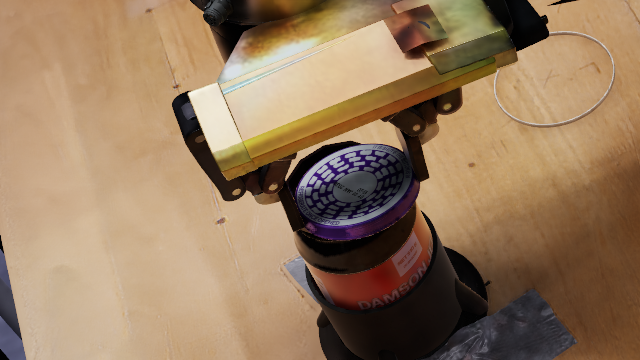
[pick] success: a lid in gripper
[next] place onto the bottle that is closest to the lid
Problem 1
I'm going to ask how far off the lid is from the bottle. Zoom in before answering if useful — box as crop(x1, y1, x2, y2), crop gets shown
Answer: crop(190, 40, 510, 360)
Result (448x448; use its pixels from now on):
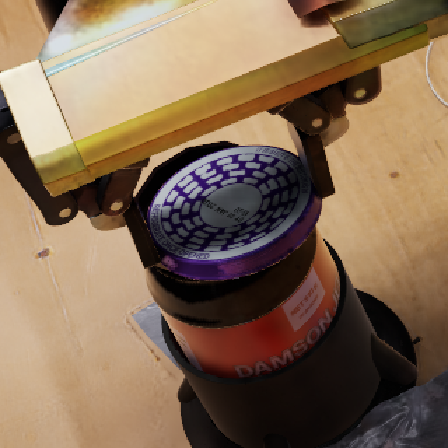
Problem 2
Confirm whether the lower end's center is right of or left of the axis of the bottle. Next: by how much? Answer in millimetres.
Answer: 8 mm right
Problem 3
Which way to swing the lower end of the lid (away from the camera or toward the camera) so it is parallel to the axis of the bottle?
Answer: Away
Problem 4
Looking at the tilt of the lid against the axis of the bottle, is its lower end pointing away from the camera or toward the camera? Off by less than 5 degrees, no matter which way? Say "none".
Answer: Toward
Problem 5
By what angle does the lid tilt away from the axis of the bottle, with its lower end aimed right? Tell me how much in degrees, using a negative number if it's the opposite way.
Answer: -4.6
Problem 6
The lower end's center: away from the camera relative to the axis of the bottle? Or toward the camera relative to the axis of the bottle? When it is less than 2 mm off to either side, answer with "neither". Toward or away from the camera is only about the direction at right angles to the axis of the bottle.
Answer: Toward
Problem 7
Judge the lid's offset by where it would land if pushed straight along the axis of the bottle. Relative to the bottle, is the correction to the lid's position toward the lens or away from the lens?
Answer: Away from the lens
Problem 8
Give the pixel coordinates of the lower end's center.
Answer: [236, 219]
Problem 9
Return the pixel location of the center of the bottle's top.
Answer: [203, 202]
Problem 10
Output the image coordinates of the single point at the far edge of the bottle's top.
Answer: [178, 151]
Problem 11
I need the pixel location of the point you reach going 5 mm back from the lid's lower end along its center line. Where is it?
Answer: [232, 209]
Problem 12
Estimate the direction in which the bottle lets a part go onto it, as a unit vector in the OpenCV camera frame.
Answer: [0.30, 0.59, 0.74]
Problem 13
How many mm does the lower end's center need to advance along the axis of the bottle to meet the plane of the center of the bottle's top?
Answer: 12 mm
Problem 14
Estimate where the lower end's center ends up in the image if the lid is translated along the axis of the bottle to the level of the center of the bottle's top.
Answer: [244, 237]
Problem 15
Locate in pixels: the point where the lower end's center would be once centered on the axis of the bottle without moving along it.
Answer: [194, 184]
